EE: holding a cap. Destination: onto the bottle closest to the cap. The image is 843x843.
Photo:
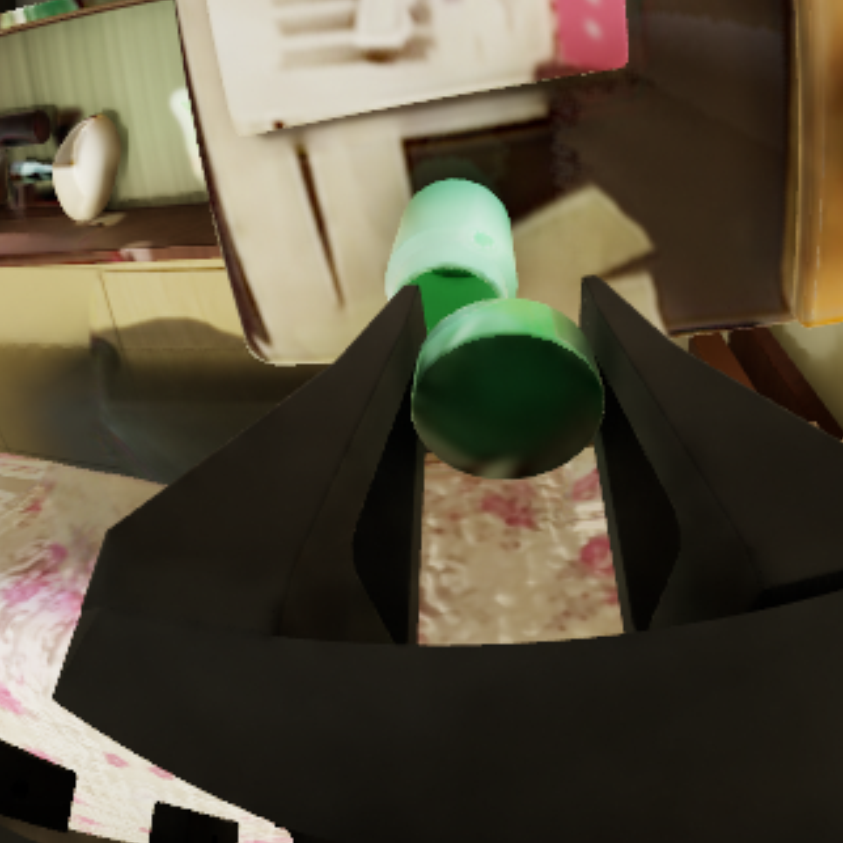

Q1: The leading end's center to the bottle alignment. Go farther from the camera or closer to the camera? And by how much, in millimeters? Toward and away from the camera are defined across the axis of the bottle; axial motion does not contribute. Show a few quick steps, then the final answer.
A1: Leading end at (505, 373), bottle at (448, 316)
Gap along the axis ≈ 27.7 mm
Pushed straight on, it lands at (499, 293)
Its miss has a component of 23.1 px closer to the camera
Scale that way ≈ 4.24 px/mm
Offset = 23.1 / 4.24 = 5.4 mm
Final answer: 5.4 mm farther

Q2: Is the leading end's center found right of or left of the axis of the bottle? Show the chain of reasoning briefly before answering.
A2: Leading end at (505, 373), bottle at (448, 316)
Gap along the axis ≈ 27.7 mm
Pushed straight on, it lands at (499, 293)
Its miss has a component of 50.9 px right
Scale that way ≈ 4.9 px/mm
Offset = 50.9 / 4.9 = 10.4 mm
Final answer: Right

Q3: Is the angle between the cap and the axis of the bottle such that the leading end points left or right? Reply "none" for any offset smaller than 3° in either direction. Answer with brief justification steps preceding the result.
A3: Leading end at (505, 373)
10 mm back along its center line: (508, 411)
If it were straight, that would be at (508, 410)
The difference has a component of 0.2 px left
At about 6.59 px/mm, that's 0.2 / 6.59 = 0.0 mm
Its back end leans asin(0.0 / 10) = 0° that way
Final answer: none

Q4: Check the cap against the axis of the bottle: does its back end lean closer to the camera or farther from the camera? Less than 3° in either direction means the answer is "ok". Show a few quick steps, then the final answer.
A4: If it were straight, the cap would be seen about 36° from end-on
It's seen about 36° from end-on
Its back end leans 36 - 36 = 0°
Final answer: ok

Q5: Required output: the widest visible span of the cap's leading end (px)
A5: 177

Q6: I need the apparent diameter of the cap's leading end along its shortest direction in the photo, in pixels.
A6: 141
